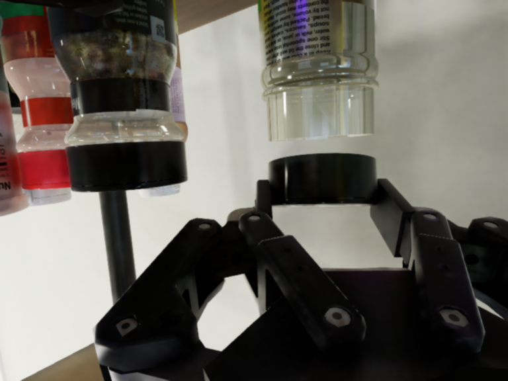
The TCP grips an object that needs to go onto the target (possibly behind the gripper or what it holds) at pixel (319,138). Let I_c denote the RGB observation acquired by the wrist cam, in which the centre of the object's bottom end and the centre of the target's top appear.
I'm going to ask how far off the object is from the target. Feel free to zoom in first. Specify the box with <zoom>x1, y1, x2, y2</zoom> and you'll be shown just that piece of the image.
<zoom>230, 100, 430, 300</zoom>
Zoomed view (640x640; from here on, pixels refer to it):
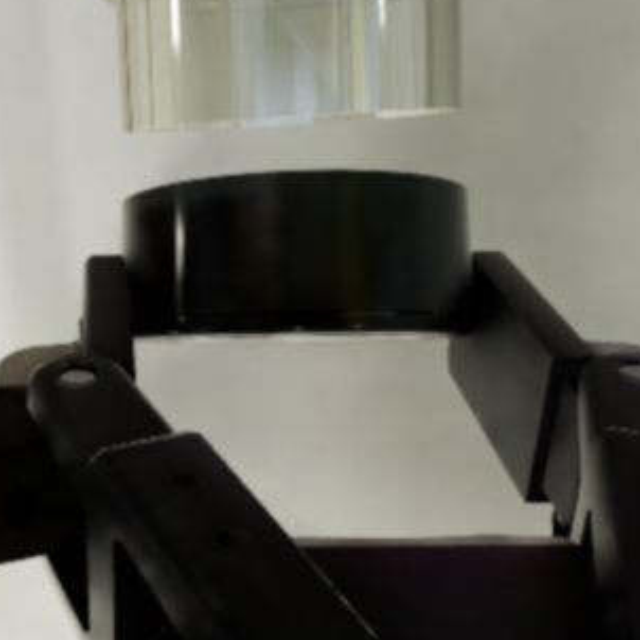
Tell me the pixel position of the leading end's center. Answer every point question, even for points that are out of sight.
(288, 202)
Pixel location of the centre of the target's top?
(287, 121)
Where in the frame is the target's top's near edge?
(287, 117)
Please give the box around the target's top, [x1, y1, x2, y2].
[132, 109, 454, 132]
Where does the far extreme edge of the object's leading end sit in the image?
(289, 225)
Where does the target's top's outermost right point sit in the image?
(452, 110)
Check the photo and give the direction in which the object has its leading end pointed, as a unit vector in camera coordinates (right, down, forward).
[-0.01, -1.00, 0.08]
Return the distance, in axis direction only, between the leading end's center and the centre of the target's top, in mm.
12.6
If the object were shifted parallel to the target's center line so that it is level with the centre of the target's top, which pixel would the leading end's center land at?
(285, 122)
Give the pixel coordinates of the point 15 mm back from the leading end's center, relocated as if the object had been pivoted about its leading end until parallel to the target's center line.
(291, 294)
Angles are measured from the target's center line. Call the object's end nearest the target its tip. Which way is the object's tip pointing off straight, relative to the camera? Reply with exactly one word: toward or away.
away
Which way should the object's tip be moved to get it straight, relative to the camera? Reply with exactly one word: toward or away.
toward
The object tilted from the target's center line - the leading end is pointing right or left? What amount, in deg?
1° right
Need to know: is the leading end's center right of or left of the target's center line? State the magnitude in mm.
0.3 mm left
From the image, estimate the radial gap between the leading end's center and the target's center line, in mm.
5.1
